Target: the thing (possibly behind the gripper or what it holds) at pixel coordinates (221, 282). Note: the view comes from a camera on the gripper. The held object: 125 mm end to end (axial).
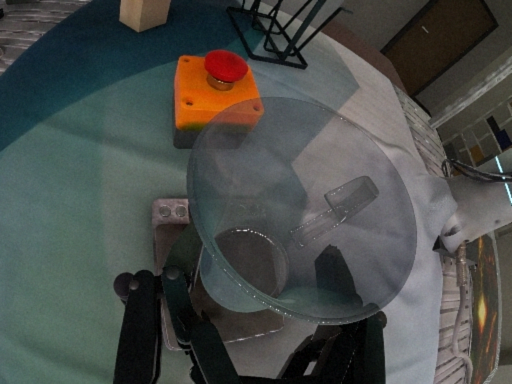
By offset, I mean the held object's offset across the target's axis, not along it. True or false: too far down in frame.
False
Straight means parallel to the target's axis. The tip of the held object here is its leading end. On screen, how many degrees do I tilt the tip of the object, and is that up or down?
9°, up
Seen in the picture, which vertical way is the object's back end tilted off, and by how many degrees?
Up, 9°
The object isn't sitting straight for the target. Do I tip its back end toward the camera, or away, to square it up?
Away
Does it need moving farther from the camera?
No.
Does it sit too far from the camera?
Yes.
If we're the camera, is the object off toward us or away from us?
away from us
